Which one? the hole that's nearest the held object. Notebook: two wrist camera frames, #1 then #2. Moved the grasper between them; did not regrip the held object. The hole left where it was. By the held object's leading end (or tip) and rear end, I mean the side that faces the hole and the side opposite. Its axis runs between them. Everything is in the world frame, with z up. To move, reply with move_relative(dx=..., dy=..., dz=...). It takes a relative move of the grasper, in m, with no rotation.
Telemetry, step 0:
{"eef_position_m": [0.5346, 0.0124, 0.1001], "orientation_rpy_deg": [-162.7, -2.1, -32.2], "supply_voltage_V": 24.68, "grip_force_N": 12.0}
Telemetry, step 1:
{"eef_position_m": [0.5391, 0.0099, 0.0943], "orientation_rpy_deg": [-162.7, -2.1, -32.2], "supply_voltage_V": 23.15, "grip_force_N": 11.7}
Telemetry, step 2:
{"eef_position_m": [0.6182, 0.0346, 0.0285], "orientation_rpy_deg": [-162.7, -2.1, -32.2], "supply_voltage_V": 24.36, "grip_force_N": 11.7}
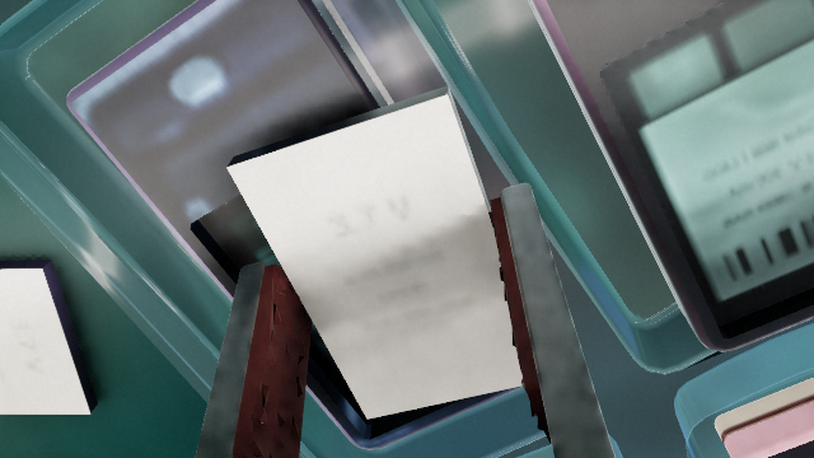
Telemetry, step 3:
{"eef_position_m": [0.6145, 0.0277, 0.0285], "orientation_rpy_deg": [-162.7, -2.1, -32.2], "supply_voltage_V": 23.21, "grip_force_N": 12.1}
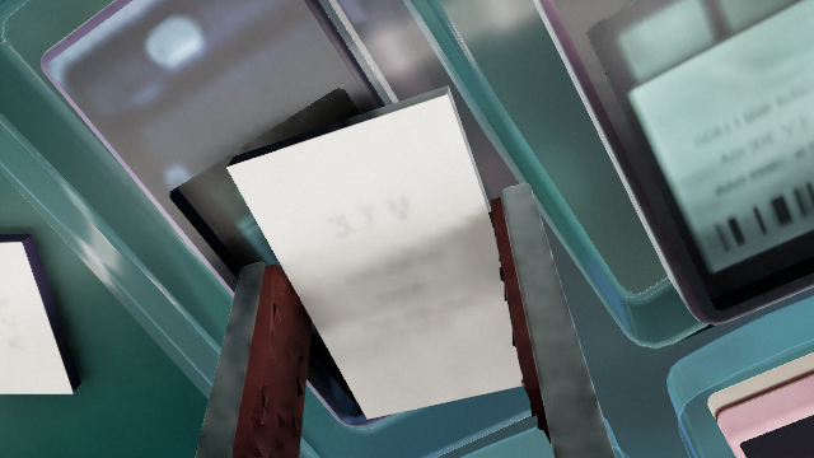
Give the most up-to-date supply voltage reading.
23.21 V
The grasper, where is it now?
[0.6145, 0.0277, 0.0285]
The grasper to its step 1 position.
move_relative(dx=-0.0754, dy=-0.0178, dz=0.0658)
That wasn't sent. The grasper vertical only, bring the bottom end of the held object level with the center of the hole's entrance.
move_relative(dx=0.0000, dy=0.0000, dz=-0.0064)
